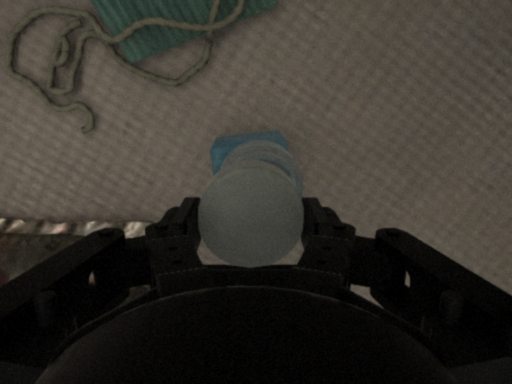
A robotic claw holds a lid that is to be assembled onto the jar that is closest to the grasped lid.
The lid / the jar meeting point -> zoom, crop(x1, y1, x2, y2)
crop(130, 80, 320, 270)
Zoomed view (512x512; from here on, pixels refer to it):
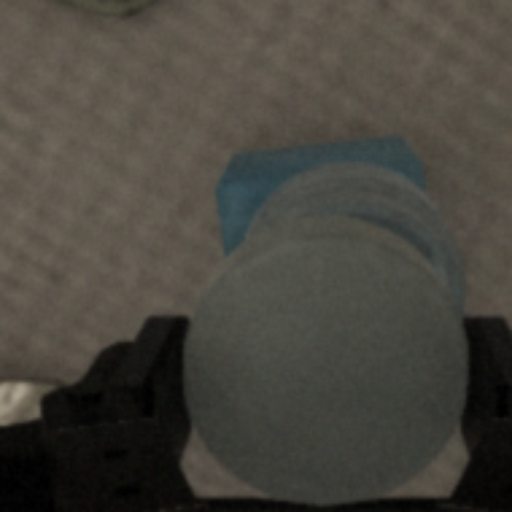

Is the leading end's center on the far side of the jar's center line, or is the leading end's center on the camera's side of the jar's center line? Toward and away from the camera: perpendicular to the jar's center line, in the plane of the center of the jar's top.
Far side

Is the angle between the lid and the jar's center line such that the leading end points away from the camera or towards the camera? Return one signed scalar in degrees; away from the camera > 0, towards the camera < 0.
0
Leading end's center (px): (325, 343)
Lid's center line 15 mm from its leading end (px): (326, 371)
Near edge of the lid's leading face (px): (315, 213)
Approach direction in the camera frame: [-0.02, -0.28, 0.96]
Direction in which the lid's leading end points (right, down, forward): [-0.02, -0.28, 0.96]
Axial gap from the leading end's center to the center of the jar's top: 12.3 mm
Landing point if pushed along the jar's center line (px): (325, 324)
